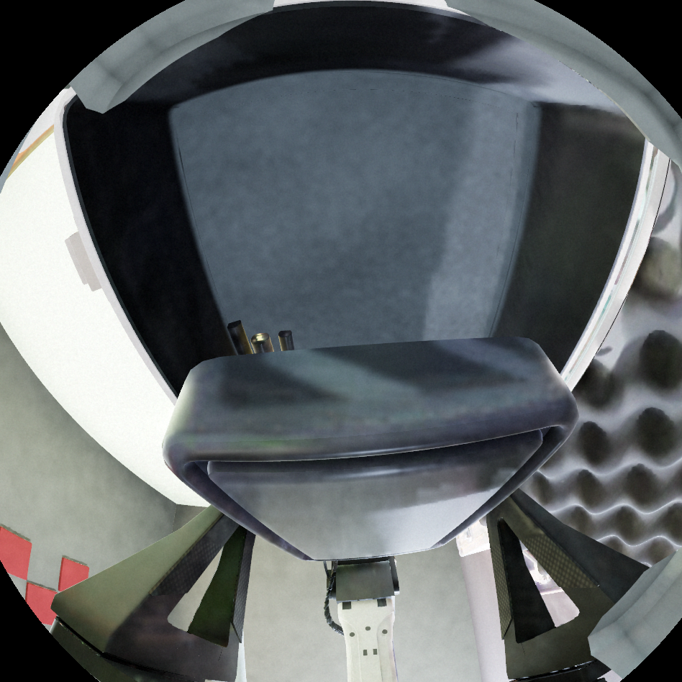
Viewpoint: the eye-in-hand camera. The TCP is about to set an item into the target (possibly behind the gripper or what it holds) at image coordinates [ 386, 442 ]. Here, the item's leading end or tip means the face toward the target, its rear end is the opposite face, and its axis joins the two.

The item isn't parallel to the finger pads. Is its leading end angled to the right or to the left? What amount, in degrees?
left, 6 deg
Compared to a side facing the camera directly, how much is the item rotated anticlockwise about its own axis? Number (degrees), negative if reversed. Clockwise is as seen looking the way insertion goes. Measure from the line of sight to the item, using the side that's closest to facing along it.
-3
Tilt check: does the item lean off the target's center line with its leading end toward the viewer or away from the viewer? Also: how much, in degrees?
away, 1 deg
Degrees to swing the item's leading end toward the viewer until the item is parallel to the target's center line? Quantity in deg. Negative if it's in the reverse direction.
+1
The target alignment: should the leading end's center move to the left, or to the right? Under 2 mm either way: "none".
right
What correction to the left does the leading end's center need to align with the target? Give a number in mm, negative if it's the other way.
-9
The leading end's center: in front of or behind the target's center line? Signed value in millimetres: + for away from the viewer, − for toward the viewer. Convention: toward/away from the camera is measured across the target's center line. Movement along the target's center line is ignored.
+7
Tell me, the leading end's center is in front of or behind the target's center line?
behind
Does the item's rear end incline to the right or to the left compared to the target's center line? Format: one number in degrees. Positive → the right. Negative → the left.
0
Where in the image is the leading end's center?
(370, 488)
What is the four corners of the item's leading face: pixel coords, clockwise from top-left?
(164, 362), (560, 334), (437, 518), (298, 531)
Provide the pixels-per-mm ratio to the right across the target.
2.5
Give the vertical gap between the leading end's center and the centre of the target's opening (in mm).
16 mm
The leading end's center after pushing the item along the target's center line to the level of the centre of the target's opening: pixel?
(366, 453)
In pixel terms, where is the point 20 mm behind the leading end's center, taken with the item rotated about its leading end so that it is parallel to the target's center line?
(376, 537)
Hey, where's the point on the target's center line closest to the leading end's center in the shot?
(392, 478)
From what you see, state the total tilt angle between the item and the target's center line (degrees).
1 deg
